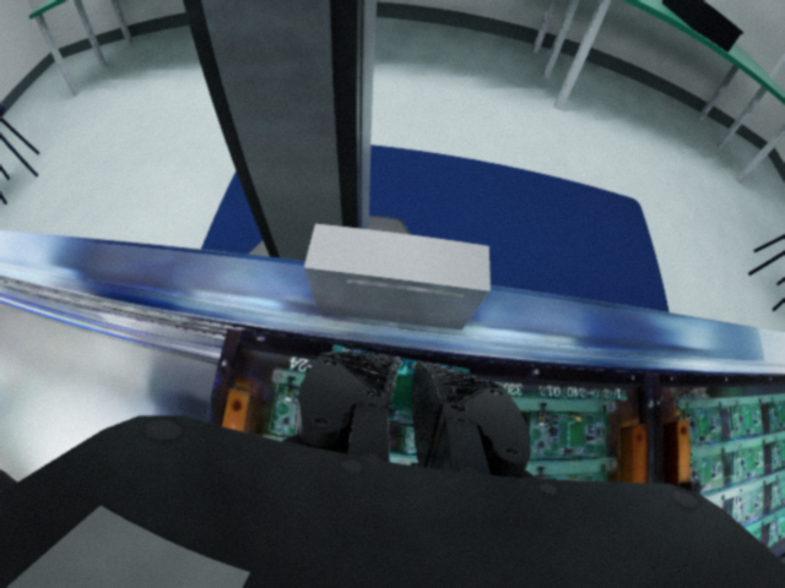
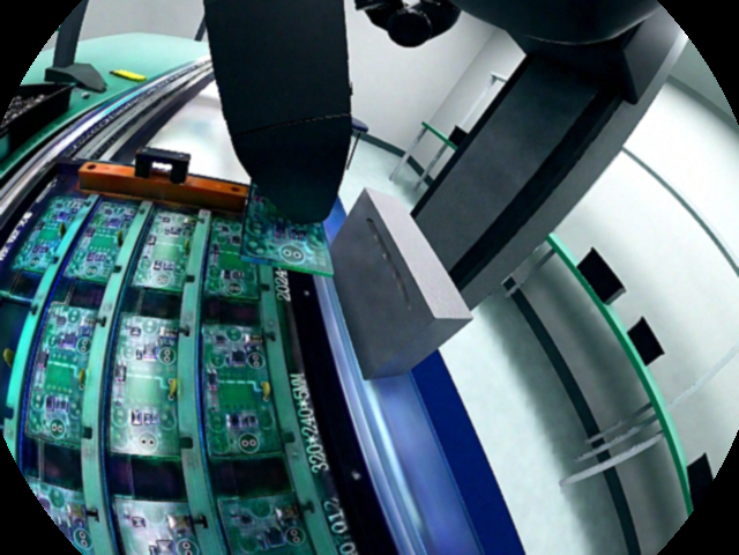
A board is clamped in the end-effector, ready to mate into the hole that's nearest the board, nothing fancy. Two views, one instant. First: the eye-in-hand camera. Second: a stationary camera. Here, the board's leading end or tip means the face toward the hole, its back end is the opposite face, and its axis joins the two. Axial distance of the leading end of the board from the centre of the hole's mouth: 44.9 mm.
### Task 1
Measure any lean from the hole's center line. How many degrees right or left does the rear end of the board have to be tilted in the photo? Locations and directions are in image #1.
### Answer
3.8° right.
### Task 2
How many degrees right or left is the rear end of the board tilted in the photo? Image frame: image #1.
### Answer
3.8° left.
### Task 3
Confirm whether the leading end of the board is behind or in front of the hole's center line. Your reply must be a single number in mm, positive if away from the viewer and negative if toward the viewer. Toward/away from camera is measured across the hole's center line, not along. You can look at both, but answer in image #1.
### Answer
-14.6
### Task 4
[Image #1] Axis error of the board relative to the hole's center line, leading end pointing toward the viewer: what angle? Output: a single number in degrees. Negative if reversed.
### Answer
-0.9
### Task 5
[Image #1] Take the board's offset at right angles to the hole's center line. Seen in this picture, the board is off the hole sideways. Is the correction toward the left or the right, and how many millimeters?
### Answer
Toward the left, 1.6 mm
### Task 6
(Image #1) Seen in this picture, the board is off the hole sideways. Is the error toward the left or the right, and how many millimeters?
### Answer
Toward the right, 1.6 mm
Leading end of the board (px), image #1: (401, 357)
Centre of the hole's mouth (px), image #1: (405, 287)
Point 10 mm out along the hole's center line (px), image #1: (404, 303)
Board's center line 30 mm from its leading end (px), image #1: (391, 419)
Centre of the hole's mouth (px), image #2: (387, 255)
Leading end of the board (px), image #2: (321, 216)
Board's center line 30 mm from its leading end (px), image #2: (252, 197)
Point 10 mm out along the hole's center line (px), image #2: (371, 252)
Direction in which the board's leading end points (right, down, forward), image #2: [0.83, 0.17, 0.53]
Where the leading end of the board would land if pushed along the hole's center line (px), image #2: (402, 236)
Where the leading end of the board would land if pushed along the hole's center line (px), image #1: (409, 275)
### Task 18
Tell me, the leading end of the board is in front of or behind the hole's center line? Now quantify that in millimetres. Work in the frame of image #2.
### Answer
In front, 9.1 mm
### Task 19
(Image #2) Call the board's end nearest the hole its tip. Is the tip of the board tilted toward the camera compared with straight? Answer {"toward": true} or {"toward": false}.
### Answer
{"toward": true}
